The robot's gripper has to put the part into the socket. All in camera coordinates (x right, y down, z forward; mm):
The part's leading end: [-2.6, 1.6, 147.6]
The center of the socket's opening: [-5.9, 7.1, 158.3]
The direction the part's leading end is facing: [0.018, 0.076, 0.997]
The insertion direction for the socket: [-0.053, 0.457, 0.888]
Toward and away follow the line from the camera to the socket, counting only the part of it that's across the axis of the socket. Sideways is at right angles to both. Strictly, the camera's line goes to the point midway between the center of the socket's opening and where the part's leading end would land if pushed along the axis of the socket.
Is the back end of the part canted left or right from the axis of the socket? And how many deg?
3 deg left
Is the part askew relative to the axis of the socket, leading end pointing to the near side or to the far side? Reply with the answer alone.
far side
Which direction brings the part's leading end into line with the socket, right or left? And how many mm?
2.7 mm left
